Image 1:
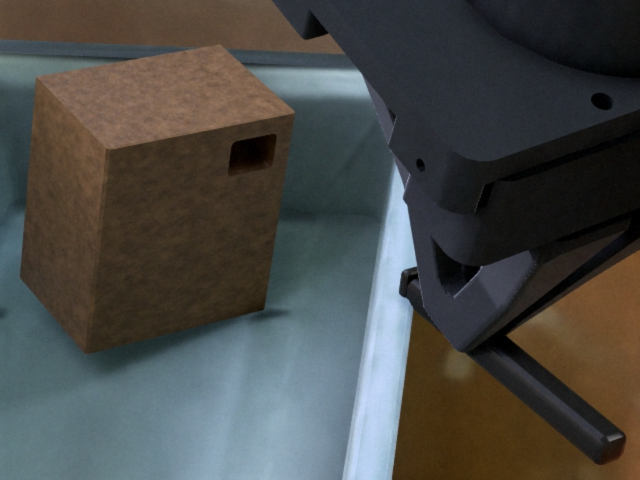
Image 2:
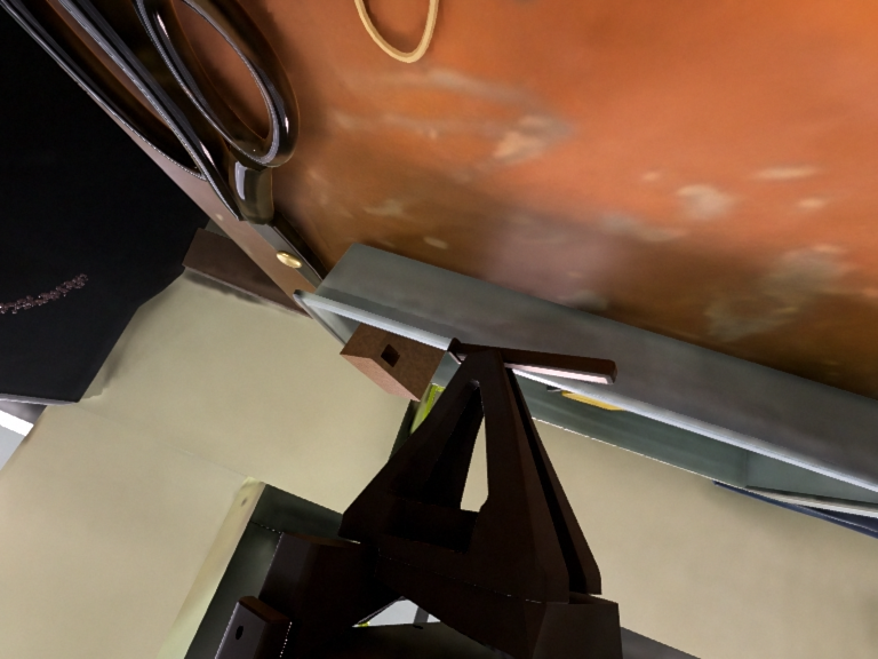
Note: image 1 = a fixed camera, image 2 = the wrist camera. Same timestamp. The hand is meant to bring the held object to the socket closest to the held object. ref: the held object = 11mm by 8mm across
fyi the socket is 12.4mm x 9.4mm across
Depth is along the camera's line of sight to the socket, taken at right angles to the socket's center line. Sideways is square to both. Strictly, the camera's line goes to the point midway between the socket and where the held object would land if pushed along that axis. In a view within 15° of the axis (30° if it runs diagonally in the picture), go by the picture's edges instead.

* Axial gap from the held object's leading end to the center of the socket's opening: 54.8 mm

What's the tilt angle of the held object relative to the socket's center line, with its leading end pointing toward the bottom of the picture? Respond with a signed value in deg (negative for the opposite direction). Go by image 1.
2.4
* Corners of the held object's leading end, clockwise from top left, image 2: (452, 336), (464, 350), (457, 364), (444, 350)
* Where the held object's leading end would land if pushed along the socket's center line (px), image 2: (382, 343)
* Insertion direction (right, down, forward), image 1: [-0.54, -0.52, 0.66]
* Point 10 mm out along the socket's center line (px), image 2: (401, 357)
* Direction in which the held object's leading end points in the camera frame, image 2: [-0.70, -0.06, 0.71]
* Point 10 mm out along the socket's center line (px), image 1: (275, 176)
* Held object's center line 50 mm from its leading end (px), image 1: (563, 399)
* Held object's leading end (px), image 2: (454, 350)
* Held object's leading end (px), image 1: (418, 278)
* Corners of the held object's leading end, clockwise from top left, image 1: (399, 268), (440, 257), (435, 288), (395, 299)
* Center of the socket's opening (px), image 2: (390, 355)
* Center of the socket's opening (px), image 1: (252, 154)

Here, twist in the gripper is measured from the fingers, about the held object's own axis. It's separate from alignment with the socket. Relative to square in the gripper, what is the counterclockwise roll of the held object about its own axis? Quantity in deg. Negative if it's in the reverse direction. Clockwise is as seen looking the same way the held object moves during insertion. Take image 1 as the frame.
-5.5
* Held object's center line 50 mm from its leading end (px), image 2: (558, 364)
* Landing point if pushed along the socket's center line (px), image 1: (284, 155)

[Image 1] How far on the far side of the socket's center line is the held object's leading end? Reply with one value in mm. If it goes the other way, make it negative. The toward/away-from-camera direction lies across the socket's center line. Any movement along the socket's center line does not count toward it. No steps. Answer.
8.0

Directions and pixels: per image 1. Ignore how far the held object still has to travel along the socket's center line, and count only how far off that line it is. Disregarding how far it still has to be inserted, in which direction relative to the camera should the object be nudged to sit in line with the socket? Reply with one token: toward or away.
toward

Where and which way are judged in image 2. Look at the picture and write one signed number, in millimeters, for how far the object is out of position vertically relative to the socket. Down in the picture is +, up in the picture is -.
-6.4 mm

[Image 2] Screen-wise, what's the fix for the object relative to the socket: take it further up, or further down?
Take it further down on the screen.
